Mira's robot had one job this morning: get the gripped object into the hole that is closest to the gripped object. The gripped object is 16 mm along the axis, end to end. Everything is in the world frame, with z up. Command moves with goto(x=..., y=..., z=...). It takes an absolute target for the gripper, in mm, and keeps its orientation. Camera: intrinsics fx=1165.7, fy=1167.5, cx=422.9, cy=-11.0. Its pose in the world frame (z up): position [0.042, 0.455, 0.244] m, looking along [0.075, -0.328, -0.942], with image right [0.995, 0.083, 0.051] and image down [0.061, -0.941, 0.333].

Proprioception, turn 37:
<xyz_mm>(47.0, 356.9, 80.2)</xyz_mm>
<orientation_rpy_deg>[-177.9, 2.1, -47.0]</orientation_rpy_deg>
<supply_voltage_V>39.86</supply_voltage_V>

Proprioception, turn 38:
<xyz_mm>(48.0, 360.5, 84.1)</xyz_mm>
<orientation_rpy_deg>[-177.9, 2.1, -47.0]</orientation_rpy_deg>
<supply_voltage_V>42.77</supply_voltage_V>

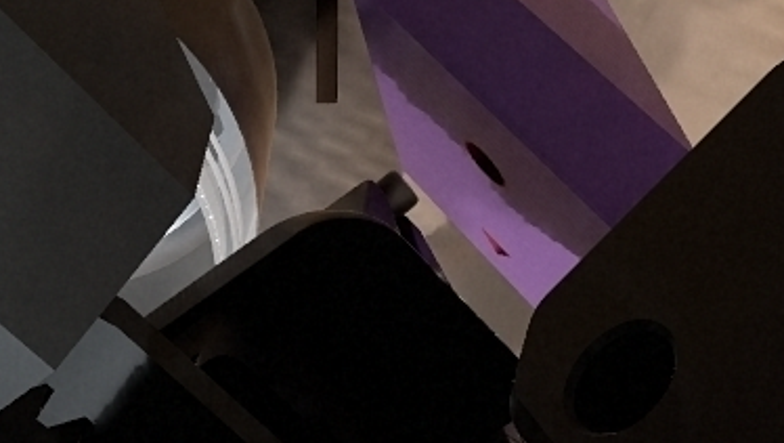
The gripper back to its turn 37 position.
goto(x=47.0, y=356.9, z=80.2)
